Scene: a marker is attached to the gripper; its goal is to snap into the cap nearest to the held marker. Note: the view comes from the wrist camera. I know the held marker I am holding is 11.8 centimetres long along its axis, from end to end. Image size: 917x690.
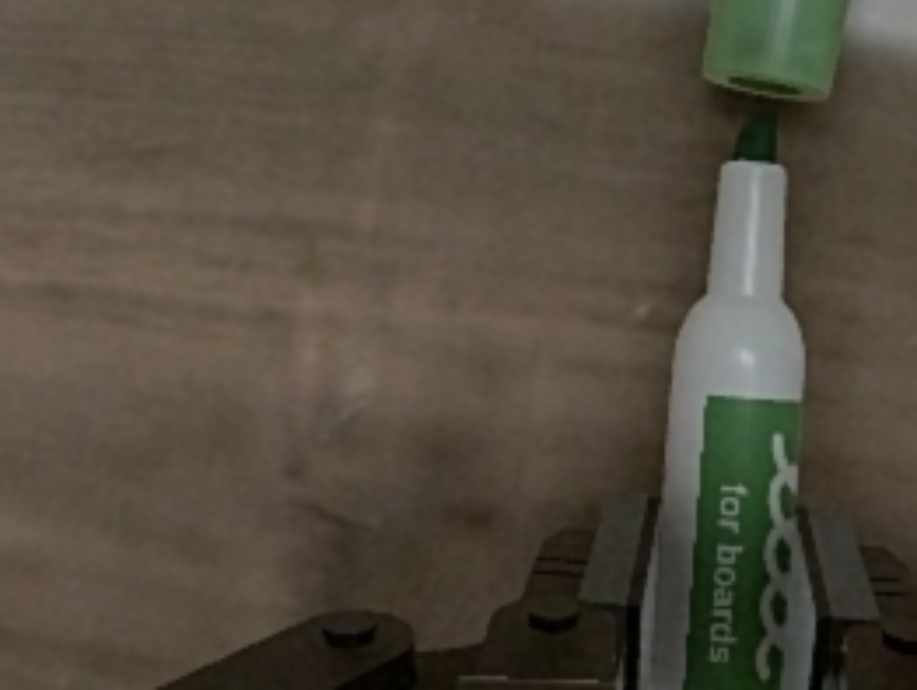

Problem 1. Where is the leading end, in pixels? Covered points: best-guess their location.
(764, 113)

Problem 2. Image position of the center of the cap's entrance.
(765, 86)

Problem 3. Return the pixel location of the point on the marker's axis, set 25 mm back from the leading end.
(749, 313)

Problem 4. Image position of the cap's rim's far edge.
(764, 91)

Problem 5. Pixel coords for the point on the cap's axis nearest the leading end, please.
(760, 111)

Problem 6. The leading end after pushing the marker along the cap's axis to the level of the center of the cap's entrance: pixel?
(769, 89)

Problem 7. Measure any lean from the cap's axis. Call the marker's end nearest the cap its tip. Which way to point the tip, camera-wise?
Toward the camera.

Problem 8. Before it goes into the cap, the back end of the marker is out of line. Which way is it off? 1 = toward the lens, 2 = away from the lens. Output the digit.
1

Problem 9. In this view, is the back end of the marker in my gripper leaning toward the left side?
No

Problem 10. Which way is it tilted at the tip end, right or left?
left

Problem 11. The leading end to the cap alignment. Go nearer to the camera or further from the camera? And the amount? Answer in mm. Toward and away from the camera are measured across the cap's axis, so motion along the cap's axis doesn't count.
Hard to tell from this view: probably between 4 mm nearer and 9 mm further. A closer look or another angle would help.

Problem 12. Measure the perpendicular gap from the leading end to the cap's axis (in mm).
2
